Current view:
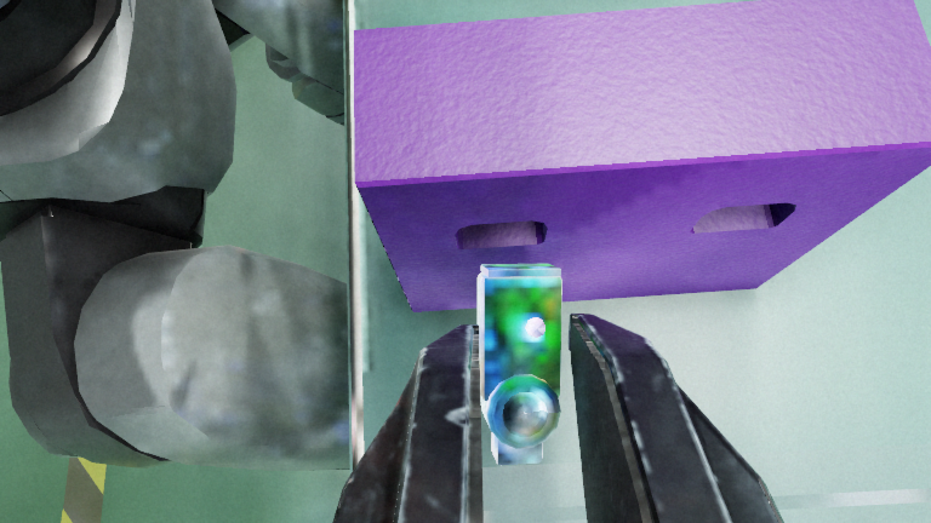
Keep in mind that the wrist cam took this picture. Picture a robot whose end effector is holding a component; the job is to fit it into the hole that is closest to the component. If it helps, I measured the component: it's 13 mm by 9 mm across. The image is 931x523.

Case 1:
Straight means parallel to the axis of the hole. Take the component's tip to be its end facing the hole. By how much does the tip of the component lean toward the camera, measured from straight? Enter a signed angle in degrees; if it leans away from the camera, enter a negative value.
24°
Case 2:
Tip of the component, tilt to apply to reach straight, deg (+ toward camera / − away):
-24°
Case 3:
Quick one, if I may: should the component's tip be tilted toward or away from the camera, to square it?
Away
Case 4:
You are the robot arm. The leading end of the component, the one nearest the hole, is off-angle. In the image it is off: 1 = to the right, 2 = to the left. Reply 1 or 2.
1
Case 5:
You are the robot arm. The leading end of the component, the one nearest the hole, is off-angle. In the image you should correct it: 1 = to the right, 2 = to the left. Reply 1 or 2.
2
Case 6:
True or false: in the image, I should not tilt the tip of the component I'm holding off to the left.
False
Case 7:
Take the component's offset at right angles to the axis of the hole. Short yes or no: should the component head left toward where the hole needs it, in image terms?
Yes
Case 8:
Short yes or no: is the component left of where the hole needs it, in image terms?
No
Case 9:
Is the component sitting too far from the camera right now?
Yes
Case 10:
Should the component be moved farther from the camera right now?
No
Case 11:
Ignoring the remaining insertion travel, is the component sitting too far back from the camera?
Yes.
